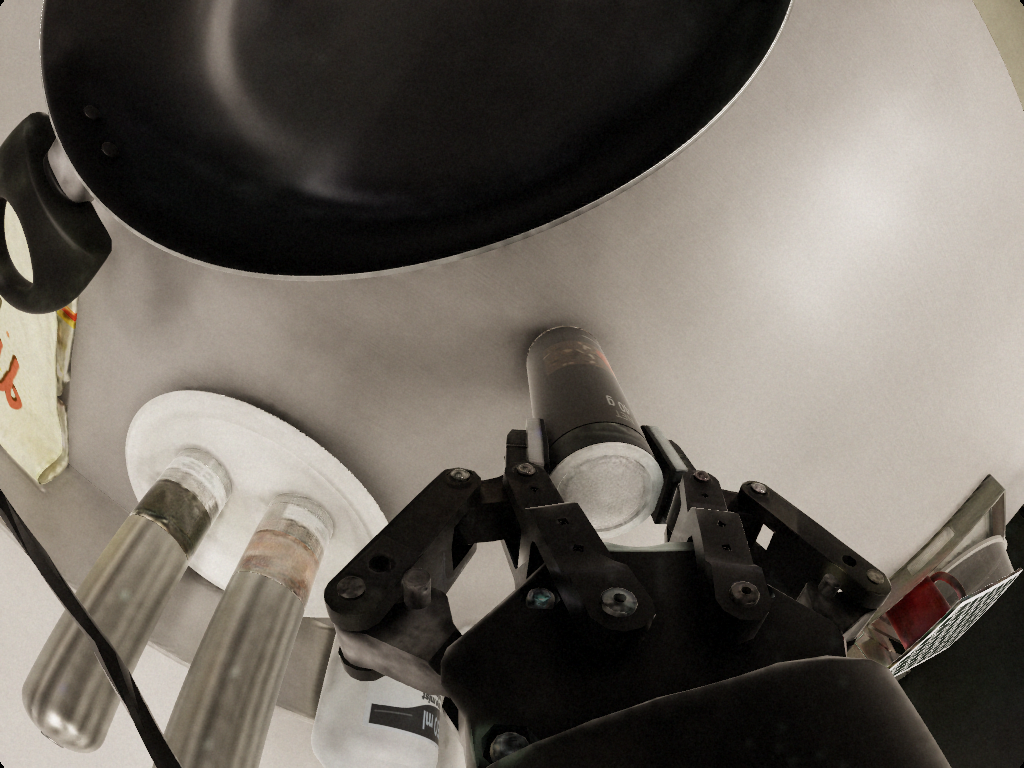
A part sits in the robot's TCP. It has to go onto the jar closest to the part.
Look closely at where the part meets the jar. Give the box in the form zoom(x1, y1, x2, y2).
zoom(490, 370, 670, 550)
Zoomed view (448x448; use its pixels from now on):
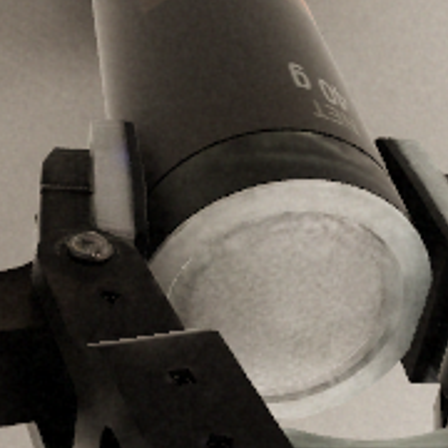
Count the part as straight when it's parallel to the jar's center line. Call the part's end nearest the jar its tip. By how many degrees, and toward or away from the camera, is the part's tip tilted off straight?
4 degrees, away from the camera.
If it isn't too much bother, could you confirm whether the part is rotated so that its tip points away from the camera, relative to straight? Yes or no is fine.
Yes
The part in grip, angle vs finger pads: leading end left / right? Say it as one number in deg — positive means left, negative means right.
1
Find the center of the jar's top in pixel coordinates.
[265, 247]
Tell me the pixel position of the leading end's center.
[267, 256]
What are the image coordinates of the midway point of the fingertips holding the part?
[242, 180]
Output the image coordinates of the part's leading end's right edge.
[404, 213]
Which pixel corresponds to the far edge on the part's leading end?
[295, 357]
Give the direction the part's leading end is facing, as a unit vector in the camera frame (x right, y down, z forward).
[-0.01, -0.41, 0.91]
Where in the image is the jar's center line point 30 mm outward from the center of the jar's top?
[308, 402]
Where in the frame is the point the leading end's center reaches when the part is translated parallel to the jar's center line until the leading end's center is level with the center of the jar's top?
[264, 246]
